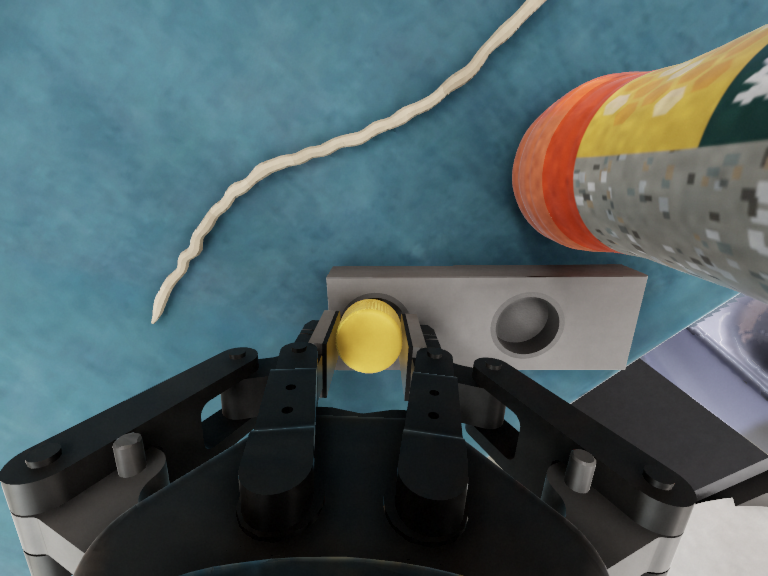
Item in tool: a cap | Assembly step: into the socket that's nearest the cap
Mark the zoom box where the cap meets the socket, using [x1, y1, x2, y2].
[300, 250, 450, 400]
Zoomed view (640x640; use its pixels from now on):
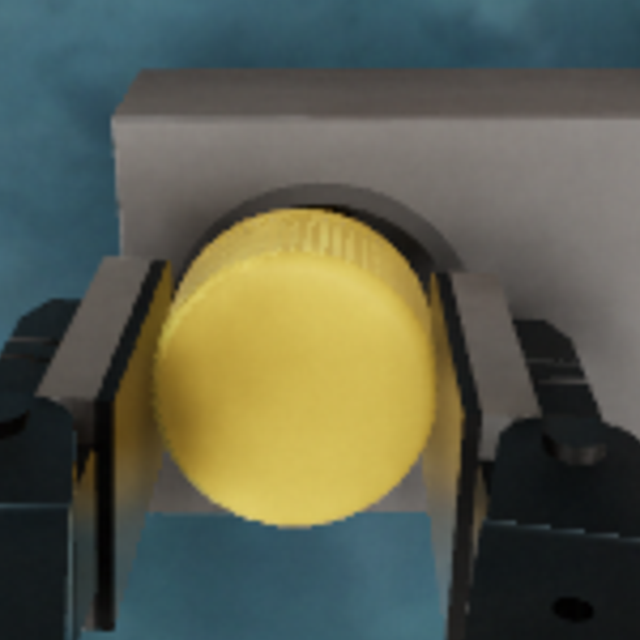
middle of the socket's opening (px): (323, 328)
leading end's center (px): (300, 337)
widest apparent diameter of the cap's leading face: 262 px
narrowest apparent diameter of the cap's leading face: 252 px
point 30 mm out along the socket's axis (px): (310, 465)
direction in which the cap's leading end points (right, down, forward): [-0.01, -0.15, 0.99]
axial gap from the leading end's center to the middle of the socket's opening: 3.5 mm
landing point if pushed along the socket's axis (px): (302, 324)
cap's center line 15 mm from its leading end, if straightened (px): (292, 402)
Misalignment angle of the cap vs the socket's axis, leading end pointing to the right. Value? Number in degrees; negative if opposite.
0
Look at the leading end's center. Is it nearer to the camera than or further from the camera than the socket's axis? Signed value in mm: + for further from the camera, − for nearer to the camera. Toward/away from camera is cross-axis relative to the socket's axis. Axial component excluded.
-0.2
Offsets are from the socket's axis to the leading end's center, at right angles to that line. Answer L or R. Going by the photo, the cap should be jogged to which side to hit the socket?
R
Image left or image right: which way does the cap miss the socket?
Image left
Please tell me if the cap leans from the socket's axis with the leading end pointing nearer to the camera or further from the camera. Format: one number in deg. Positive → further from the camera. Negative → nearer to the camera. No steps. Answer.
10
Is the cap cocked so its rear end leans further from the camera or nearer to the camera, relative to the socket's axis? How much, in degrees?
10° nearer
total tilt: 10°
